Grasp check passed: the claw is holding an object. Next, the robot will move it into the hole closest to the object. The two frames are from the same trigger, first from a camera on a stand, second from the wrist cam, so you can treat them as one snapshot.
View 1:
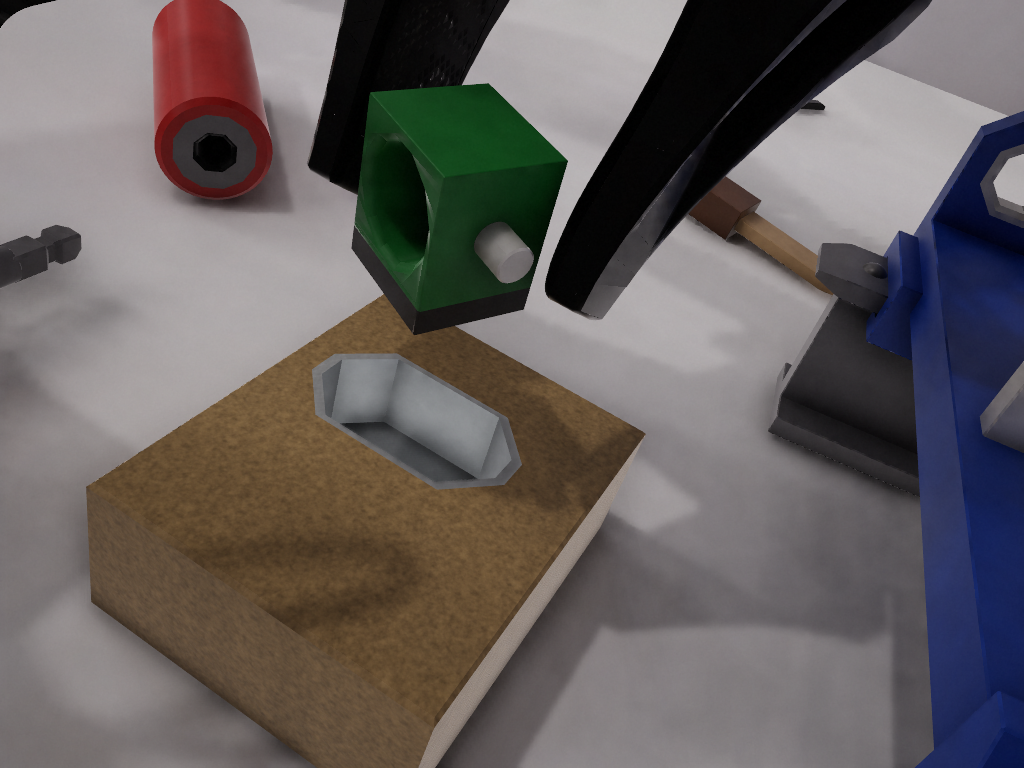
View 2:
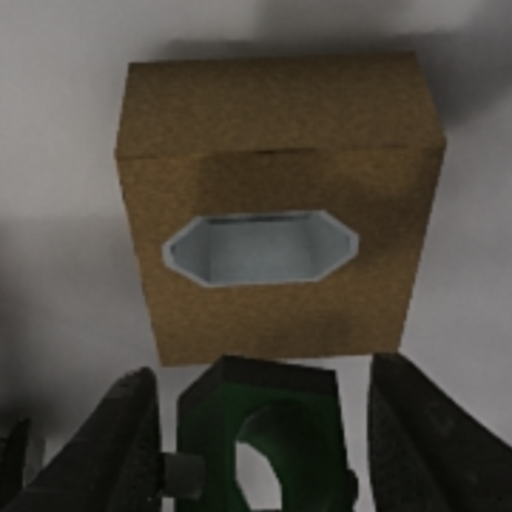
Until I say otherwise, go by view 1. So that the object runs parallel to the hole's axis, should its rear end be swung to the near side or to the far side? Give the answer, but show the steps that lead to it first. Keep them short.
Leading end at [437, 280]
20 mm back along its center line: [459, 171]
If it were straight, that would be at [465, 167]
The difference has a component of 5.3 px to the near side
At about 3.01 px/mm, that's 5.3 / 3.01 = 1.8 mm
Its rear end leans asin(1.8 / 20) = 5° that way, so its leading end points to the far side
=> far side
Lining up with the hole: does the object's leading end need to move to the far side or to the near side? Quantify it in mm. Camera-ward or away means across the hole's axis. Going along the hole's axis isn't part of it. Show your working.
View 1: leading end at [437, 280], hole at [415, 416]
View 2: leading end at [255, 382], hole at [261, 250]
Let g be the gap along the axis, d the offset away from view 1's camera, and s the offset to the right in view 1
s ≈ -2.2 mm
In view 1 it looks 21.9 mm out along the axis: 0.75 g + 0.66 d + 0.01 s = 21.9
In view 2 it looks 22.9 mm out along the axis: 0.81 g - 0.54 d - 0.23 s = 22.9
Solving: g = 28.3 mm, d = 1.0 mm
=> near side, 1.0 mm
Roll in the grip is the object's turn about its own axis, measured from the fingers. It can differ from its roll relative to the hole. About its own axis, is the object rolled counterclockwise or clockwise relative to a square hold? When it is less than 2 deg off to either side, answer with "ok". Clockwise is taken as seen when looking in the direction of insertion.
clockwise
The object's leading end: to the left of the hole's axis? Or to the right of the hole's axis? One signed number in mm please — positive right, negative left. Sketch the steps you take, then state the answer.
Leading end at [437, 280], hole at [415, 416]
Gap along the axis ≈ 28.3 mm
Pushed straight in, it lands at [404, 410]
Its miss has a component of 12.4 px left
Scale that way ≈ 5.63 px/mm
Offset = 12.4 / 5.63 = 2.2 mm
=> -2.2
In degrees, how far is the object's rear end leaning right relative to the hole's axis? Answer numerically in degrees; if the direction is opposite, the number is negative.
-2
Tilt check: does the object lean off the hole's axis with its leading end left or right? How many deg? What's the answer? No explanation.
right, 2 deg
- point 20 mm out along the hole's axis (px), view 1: [438, 327]
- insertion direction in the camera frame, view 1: [-0.26, 0.75, 0.61]
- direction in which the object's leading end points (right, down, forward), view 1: [-0.22, 0.70, 0.68]
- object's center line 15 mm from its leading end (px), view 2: [260, 475]
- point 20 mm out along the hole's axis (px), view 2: [266, 338]
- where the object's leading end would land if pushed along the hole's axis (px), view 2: [250, 251]
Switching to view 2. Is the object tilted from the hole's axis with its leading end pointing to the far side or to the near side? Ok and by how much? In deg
near side, 5 deg
